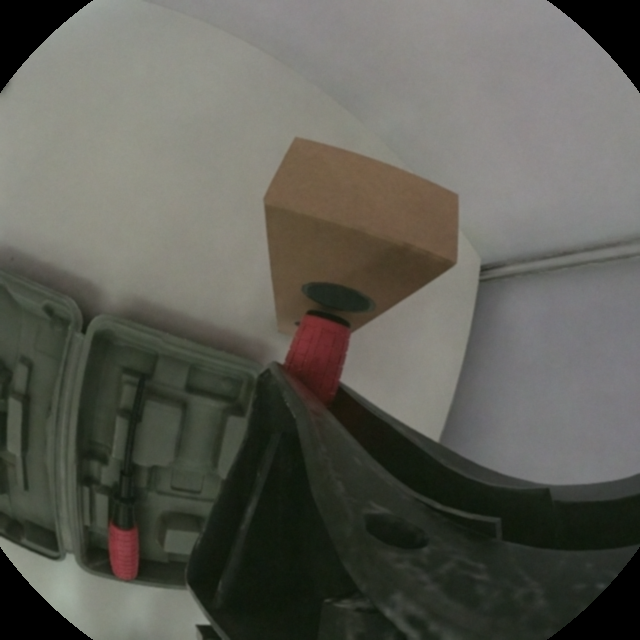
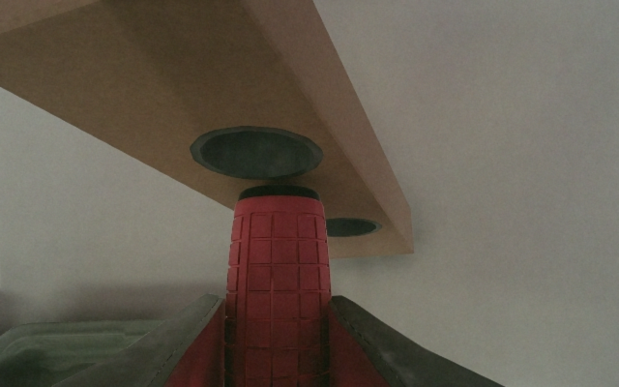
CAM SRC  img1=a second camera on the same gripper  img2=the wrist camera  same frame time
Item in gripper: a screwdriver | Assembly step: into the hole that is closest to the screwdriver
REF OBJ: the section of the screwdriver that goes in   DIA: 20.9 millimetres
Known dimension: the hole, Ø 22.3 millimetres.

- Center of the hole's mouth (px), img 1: [338, 298]
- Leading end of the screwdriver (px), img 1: [330, 314]
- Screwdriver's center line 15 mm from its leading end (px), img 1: [317, 352]
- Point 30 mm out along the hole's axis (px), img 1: [314, 386]
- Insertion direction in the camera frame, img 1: [0.26, -0.94, 0.23]
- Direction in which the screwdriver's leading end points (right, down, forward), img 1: [0.31, -0.94, 0.11]
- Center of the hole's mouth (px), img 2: [257, 156]
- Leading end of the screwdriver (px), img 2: [279, 188]
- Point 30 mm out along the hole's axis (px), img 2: [251, 313]
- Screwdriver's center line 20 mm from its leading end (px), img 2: [279, 280]
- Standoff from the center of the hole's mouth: 2.9 mm
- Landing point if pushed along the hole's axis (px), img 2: [279, 176]
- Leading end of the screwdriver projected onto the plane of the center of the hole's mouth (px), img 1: [332, 307]

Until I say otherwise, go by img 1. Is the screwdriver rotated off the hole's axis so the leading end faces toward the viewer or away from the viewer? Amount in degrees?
6.6° toward

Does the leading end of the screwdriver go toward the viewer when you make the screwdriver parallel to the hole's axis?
No

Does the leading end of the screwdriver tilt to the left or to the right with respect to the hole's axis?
Right

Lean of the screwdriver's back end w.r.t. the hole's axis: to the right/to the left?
Left

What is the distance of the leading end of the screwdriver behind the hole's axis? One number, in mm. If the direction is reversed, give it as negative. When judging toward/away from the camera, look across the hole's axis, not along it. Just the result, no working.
11.1

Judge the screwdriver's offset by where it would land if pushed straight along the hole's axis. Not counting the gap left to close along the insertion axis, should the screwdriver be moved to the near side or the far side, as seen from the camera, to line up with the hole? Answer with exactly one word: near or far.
near

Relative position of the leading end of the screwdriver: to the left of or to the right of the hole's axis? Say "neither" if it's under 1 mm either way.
Left

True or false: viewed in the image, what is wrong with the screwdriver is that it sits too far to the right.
False
